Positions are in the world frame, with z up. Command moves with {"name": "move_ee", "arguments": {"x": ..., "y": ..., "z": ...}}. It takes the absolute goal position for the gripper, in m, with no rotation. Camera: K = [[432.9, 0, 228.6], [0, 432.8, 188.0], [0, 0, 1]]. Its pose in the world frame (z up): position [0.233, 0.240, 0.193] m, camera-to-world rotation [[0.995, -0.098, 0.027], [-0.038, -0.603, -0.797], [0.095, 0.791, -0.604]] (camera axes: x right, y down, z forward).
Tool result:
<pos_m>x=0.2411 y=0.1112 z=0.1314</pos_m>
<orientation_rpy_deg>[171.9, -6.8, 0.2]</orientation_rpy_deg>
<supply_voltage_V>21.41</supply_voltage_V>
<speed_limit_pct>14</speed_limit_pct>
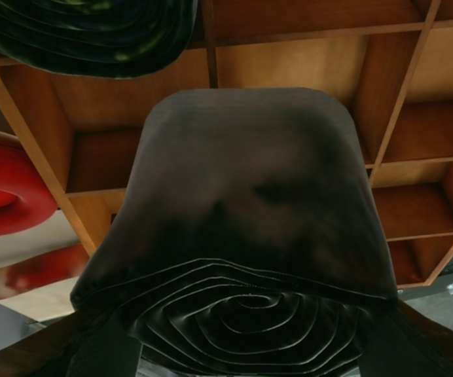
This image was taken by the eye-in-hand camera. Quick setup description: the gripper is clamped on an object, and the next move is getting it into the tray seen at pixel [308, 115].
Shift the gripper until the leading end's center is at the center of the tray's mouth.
{"name": "move_ee", "arguments": {"x": 0.2734, "y": 0.1067, "z": 0.0983}}
